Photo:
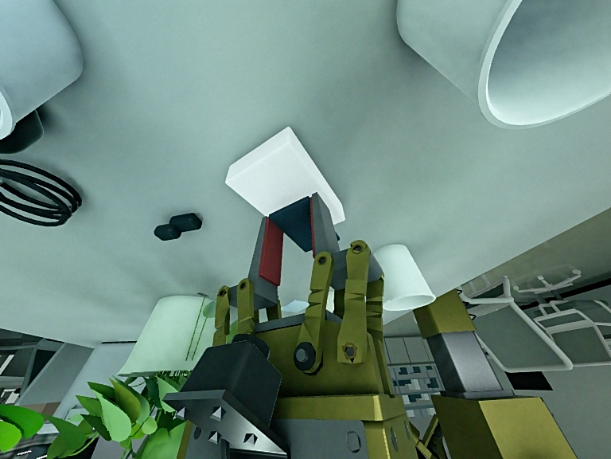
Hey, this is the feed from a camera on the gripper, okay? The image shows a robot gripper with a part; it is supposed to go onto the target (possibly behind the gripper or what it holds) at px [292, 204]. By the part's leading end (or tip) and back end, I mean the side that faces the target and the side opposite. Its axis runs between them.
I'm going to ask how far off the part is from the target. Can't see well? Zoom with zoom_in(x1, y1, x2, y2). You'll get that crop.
zoom_in(130, 60, 400, 330)
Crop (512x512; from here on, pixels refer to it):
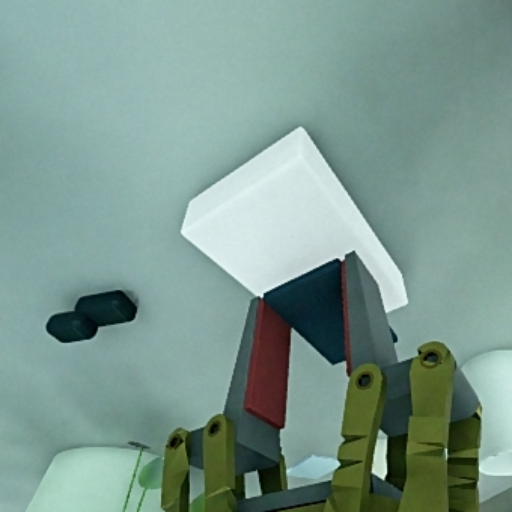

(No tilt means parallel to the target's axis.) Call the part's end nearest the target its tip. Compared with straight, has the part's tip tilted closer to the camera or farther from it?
Farther from the camera.

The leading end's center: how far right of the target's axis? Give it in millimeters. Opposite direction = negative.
12.1

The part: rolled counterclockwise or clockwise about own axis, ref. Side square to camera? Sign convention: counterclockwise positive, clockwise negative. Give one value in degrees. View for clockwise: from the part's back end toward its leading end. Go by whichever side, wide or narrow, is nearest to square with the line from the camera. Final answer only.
29

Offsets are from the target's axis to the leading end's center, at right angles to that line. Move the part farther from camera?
No

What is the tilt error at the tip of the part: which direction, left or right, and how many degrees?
Right, 2°

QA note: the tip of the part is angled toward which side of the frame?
Right
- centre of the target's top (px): (308, 274)
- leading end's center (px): (334, 315)
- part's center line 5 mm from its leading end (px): (335, 323)
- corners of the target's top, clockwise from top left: (179, 234), (301, 155), (409, 304), (312, 343)
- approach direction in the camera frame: [-0.05, -0.79, 0.61]
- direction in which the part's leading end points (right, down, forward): [-0.02, -0.76, 0.65]
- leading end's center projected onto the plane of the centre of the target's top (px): (332, 284)
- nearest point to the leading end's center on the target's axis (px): (309, 304)
